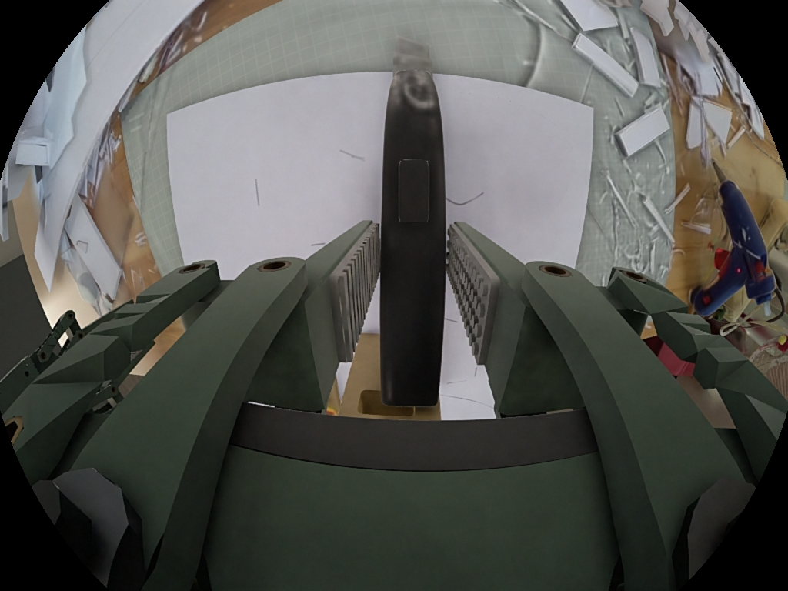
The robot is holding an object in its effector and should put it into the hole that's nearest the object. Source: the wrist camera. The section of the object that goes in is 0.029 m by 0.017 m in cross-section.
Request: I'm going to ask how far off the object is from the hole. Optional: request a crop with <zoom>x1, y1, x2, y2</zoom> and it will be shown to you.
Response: <zoom>260, 210, 530, 480</zoom>
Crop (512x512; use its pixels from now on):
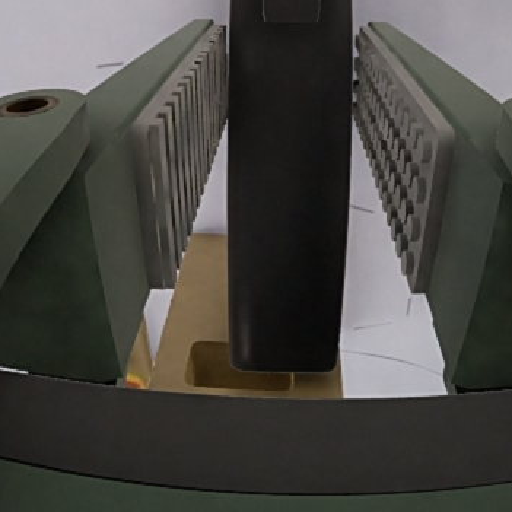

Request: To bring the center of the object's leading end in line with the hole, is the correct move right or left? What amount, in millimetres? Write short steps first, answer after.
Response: Leading end at (283, 357), hole at (240, 365)
Gap along the axis ≈ 2.5 mm
Pushed straight in, it lands at (283, 363)
Its miss has a component of 42.8 px right
Scale that way ≈ 3.6 px/mm
Offset = 42.8 / 3.6 = 11.9 mm
Final answer: left, 11.9 mm

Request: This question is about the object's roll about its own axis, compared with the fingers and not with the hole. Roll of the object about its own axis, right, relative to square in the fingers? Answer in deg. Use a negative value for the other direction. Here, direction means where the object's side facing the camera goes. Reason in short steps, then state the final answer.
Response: Across its leading end, its midline runs from (232, 355) to (334, 357)
Square in the fingers, that would run from (232, 355) to (334, 357)
So it's rolled about 0°
Final answer: 0

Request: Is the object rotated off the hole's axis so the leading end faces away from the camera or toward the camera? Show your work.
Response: Leading end at (283, 357)
50 mm back along its center line: (288, 184)
If it were straight, that would be at (291, 202)
The difference has a component of 22.4 px away from the camera
At about 2.14 px/mm, that's 22.4 / 2.14 = 10.5 mm
Its rear end leans asin(10.5 / 50) = 12° that way, so its leading end points toward the camera
Final answer: toward

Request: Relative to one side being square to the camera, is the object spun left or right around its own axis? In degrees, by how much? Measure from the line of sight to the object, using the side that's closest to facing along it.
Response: 0°

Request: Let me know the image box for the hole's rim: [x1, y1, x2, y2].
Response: [182, 339, 293, 391]

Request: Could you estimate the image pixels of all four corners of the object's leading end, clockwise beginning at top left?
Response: (235, 339), (332, 341), (336, 375), (229, 373)

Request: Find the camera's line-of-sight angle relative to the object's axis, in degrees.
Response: 55°

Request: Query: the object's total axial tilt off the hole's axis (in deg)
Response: 12°
